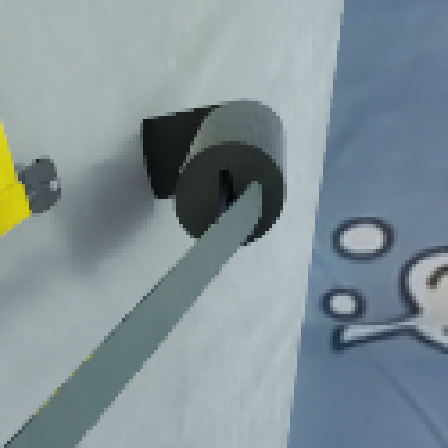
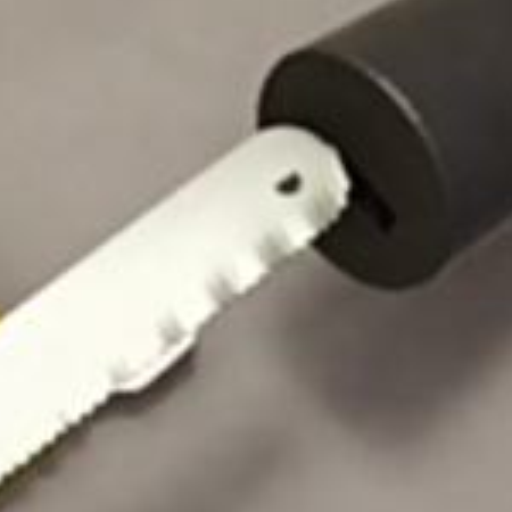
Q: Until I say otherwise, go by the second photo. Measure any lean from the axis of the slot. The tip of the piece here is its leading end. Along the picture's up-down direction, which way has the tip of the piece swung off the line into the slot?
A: Upward
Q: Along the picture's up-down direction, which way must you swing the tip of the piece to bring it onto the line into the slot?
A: Downward
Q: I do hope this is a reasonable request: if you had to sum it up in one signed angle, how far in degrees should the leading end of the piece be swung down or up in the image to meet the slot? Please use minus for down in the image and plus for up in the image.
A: -5°
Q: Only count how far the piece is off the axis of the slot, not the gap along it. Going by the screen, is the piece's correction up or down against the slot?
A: The correction is down on the screen.
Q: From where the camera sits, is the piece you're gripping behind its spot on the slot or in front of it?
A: In front
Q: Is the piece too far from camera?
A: No
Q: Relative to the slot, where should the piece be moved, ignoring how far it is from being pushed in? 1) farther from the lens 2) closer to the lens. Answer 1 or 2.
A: 1
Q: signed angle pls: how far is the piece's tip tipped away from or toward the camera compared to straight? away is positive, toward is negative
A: -14°
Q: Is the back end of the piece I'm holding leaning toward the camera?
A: No.
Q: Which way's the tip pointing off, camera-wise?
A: Toward the camera.
